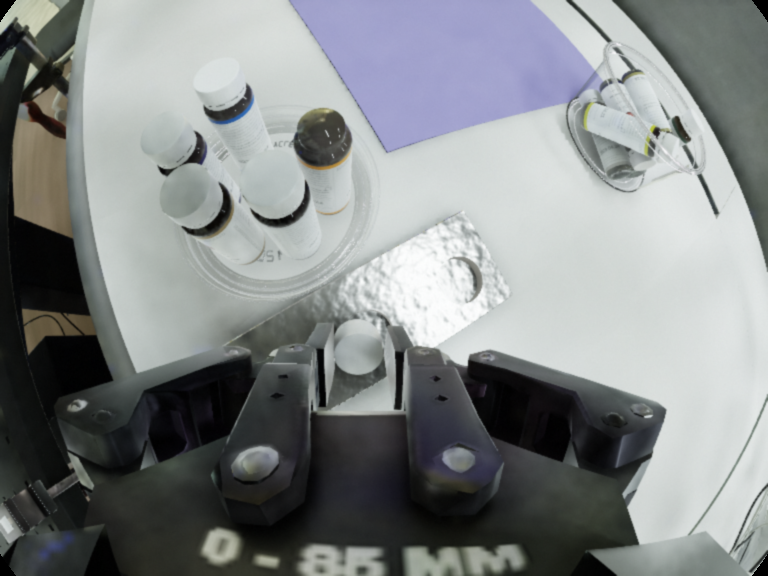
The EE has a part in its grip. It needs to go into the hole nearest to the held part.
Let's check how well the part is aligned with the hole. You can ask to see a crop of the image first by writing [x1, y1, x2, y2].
[280, 270, 430, 420]
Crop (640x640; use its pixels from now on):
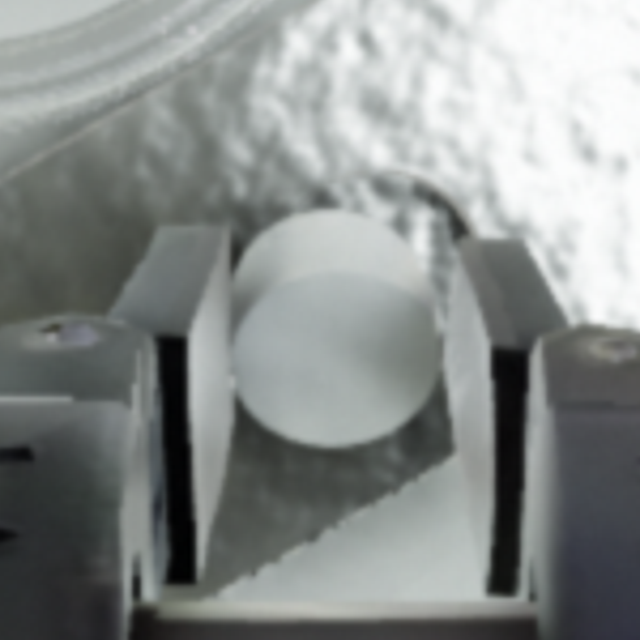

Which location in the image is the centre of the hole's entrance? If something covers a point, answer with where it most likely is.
[379, 278]

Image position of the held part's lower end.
[327, 294]

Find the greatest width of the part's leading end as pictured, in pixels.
193 px

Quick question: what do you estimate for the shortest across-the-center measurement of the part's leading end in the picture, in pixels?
165 px

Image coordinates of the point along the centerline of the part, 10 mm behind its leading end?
[334, 344]

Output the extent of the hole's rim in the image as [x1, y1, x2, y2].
[269, 168, 489, 388]

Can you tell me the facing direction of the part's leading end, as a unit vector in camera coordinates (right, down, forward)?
[-0.14, -0.36, 0.92]

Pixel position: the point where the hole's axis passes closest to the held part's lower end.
[387, 281]

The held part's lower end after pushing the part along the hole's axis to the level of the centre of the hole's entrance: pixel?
[324, 291]

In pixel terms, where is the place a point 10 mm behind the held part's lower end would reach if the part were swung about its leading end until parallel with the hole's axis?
[329, 298]

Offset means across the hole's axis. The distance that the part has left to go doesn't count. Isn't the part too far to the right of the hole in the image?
No

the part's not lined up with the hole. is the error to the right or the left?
to the left

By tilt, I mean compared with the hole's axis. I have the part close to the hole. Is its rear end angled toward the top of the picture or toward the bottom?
Bottom

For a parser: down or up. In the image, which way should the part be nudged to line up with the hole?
up

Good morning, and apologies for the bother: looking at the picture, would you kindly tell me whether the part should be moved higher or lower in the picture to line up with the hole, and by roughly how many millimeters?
Higher, by 1.5 mm

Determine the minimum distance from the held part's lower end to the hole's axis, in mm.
6.6 mm
